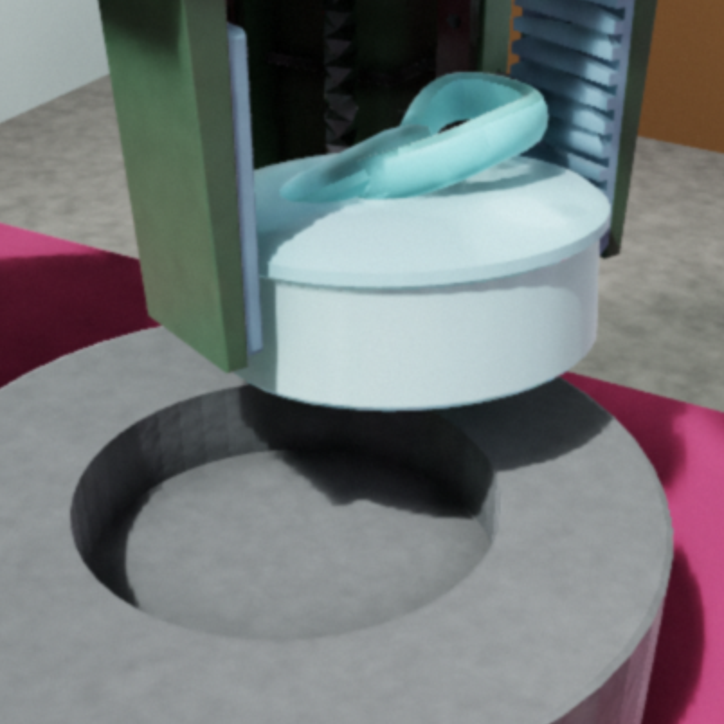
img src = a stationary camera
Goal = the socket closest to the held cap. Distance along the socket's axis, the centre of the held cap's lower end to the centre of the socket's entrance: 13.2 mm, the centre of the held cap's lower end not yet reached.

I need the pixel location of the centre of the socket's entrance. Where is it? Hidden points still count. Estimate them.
(291, 493)

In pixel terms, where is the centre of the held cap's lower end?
(407, 334)

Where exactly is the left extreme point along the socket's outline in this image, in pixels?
(73, 494)

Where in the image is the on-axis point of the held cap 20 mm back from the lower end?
(402, 218)

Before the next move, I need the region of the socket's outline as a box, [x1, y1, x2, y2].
[70, 382, 502, 639]

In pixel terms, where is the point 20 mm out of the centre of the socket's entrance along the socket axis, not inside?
(286, 384)

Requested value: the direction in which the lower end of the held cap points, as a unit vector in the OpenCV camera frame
[0.01, 0.88, 0.47]

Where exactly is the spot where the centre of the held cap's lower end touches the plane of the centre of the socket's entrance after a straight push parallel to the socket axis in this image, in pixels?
(406, 399)

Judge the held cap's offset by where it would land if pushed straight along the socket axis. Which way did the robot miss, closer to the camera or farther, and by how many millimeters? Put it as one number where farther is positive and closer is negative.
+27.3 mm

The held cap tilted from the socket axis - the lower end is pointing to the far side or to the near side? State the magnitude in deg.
Near side, 8°

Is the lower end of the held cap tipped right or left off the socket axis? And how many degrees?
Right, 3°
